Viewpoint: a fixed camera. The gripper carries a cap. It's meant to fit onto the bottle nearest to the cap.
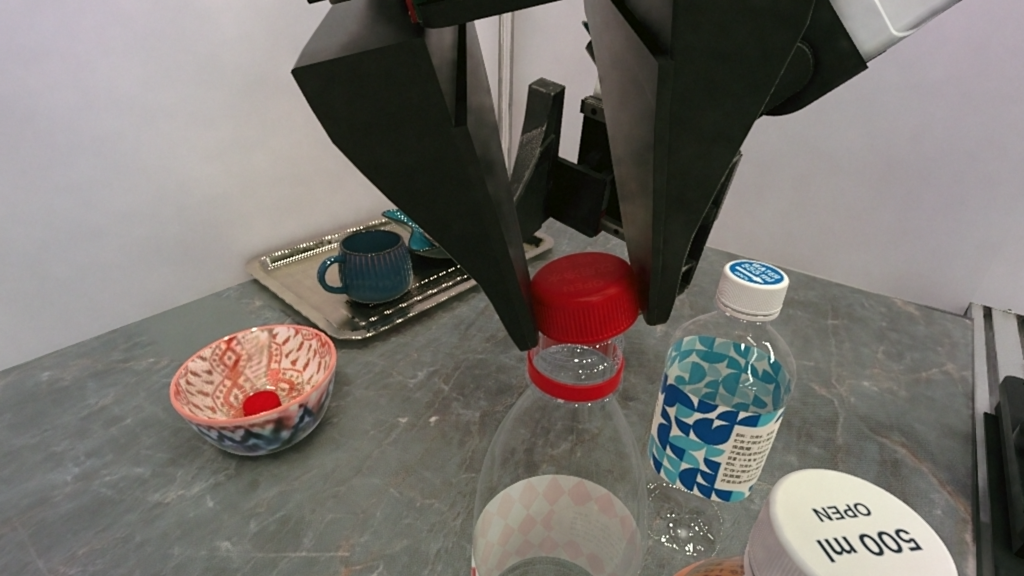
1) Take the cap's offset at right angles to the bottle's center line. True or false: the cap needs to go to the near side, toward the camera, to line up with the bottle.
False

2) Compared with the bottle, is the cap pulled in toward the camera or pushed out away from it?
Pulled in

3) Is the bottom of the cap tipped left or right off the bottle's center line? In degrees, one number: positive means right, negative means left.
+12.6

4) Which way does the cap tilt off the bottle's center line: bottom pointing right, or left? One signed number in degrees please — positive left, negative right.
-12.6
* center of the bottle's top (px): (578,322)
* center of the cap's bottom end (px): (586,312)
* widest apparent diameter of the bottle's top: 86 px
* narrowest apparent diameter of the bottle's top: 47 px
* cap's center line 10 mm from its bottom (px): (581,281)
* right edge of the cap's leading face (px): (639,309)
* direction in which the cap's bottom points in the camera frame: [0.20, 0.85, 0.48]
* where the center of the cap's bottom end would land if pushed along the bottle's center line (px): (584,325)
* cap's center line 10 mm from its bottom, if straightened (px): (589,281)
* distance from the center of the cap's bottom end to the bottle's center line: 2.2 mm
